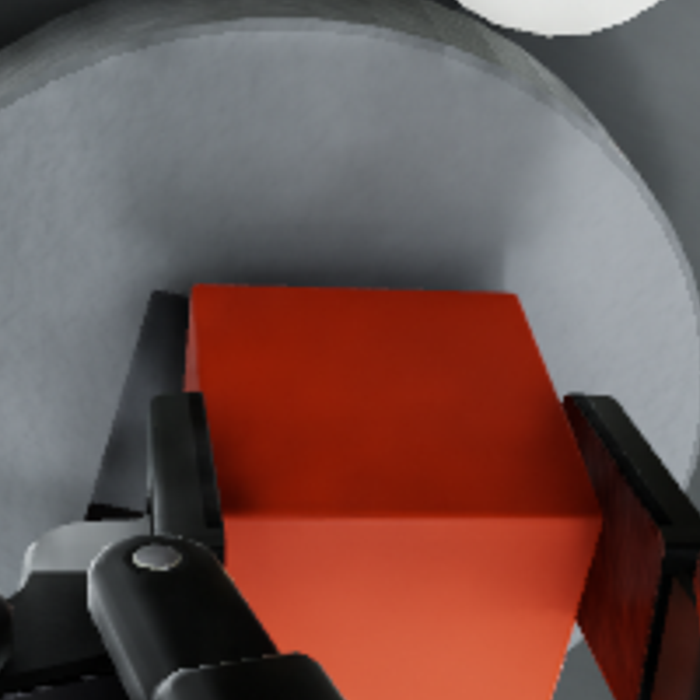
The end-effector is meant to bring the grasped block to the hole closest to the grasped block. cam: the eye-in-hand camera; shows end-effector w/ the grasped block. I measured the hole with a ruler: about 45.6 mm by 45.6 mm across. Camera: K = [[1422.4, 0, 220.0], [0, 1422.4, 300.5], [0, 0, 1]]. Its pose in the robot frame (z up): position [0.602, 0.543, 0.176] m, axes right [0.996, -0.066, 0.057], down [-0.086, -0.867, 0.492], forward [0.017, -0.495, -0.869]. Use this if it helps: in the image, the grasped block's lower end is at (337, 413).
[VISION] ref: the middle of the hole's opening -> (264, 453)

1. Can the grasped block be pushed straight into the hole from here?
No. Tilt the grasped block's rear end 6° closer to the camera, pivoting on its leading end. Twist it 12° clockwise, as seen from its rear end. Move the grasped block 11.3 mm left and 7.9 mm farther from the camera. Then slide it straight in.
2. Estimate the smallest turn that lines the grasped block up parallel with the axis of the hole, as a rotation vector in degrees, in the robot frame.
[-6, 0, 0]
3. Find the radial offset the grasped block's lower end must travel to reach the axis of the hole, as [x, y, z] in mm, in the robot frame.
[-10.4, -9.1, 0.0]
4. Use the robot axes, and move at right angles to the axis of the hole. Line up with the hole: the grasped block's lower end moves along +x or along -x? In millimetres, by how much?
10.4 mm -x
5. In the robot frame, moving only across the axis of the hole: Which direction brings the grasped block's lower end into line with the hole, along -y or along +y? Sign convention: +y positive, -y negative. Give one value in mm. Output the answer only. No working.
-9.1
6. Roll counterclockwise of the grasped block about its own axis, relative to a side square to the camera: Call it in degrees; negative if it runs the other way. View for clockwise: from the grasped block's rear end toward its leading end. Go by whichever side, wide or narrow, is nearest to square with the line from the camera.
-15
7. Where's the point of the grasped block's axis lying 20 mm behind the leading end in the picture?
(356, 512)
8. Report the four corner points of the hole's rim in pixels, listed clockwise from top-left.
(152, 288), (462, 356), (361, 596), (77, 544)
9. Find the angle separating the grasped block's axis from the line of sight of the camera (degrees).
40
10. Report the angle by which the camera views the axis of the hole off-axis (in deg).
36
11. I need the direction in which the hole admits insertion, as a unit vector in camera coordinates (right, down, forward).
[-0.06, -0.49, 0.87]
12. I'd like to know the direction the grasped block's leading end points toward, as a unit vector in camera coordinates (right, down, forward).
[-0.06, -0.57, 0.82]
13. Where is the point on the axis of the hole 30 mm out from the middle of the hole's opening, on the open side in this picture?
(283, 589)
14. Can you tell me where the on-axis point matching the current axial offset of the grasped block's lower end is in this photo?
(266, 472)
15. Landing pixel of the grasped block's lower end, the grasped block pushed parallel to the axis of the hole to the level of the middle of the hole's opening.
(332, 395)
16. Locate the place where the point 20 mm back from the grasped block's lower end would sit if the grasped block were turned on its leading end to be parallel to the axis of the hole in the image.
(357, 500)
